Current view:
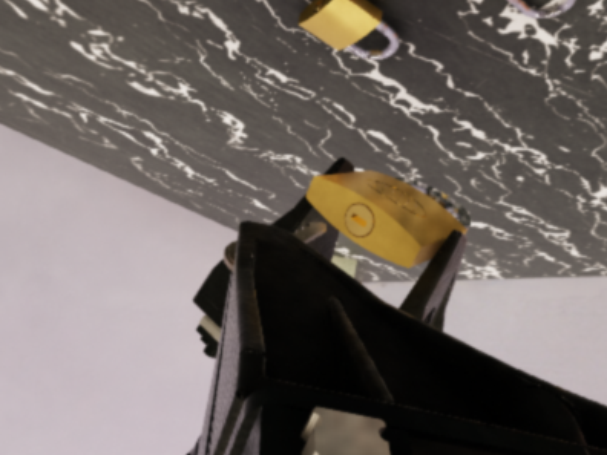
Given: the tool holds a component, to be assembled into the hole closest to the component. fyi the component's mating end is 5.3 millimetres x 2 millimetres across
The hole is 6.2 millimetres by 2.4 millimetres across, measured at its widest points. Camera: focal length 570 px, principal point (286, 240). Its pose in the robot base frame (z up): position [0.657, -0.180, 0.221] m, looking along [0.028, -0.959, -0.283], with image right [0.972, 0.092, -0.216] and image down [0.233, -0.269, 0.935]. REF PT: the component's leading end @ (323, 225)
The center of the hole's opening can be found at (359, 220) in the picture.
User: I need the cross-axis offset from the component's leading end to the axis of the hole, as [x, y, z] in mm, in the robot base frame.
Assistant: [-0.6, -1.2, 0.9]
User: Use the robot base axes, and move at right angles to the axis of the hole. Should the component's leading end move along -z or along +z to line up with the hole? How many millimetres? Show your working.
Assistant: Move toward the bottom of the picture ≈ 0.8 mm, along [0.44, -0.25, 0.86]
Move to the far side ≈ 1.4 mm, along [-0.67, -0.73, 0.13]
z: 0.8 × 0.86 + 1.4 × 0.13 = 0.9 mm
Answer: +z, 0.9 mm
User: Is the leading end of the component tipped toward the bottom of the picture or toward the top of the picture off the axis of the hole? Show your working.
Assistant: Leading end at (323, 225)
10 mm back along its center line: (306, 235)
If it were straight, that would be at (304, 229)
The difference has a component of 5.9 px toward the bottom of the picture
At about 3.38 px/mm, that's 5.9 / 3.38 = 1.7 mm
Its rear end leans asin(1.7 / 10) = 10° that way, so its leading end points toward the top of the picture
Answer: up
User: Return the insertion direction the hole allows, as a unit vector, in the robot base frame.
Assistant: [0.60, -0.63, -0.49]
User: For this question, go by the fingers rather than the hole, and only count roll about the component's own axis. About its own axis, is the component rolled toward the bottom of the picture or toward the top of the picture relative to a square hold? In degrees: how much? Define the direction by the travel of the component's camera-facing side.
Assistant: Hard to tell from this view: probably between 31° up and 3° up. A closer look or another angle would help.
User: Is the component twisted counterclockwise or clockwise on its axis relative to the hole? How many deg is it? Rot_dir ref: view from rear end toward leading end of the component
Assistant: Can't tell exactly from this view: probably between 13° clockwise and 15° counterclockwise. A closer look or another angle would help.
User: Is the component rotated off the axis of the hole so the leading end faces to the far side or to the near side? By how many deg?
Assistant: far side, 2°
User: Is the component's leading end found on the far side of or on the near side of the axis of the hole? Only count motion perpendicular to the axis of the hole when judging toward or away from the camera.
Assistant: near side
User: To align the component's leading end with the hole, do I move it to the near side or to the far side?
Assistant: far side
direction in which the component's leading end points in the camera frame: [0.56, -0.31, 0.77]
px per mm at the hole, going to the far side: 2.5
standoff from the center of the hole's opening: 22.2 mm
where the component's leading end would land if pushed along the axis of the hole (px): (361, 217)
